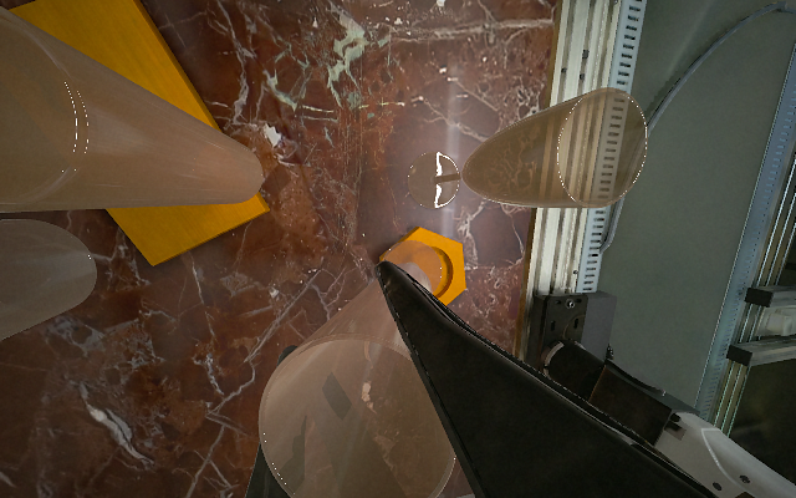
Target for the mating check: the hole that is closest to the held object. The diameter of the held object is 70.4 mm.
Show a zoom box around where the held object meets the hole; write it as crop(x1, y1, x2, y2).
crop(310, 98, 710, 498)
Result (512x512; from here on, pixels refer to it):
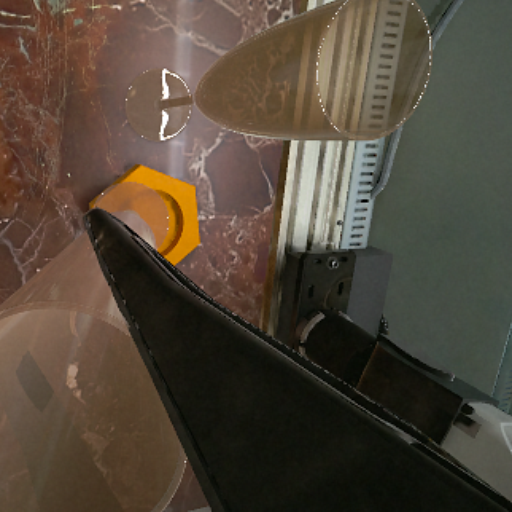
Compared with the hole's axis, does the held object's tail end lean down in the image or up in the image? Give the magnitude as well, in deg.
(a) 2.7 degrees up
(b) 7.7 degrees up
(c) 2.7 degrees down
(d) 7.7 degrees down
b
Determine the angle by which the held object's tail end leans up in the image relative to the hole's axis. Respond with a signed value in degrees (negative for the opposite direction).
+7.7
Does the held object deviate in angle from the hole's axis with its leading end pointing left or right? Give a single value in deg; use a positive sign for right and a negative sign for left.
+19.1
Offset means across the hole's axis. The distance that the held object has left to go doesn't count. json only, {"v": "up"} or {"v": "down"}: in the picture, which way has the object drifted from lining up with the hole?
{"v": "up"}
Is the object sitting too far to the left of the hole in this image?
Yes
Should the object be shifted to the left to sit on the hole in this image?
No
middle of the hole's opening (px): (148, 226)
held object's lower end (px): (129, 221)
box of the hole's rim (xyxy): [112, 189, 183, 262]
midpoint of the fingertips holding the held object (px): (43, 277)
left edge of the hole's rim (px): (112, 228)
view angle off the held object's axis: 8.6 degrees
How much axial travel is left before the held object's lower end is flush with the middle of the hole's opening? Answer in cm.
Unclear from this far: roughly 0 to 2.7 cm. A closer look would help.
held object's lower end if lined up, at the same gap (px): (155, 232)
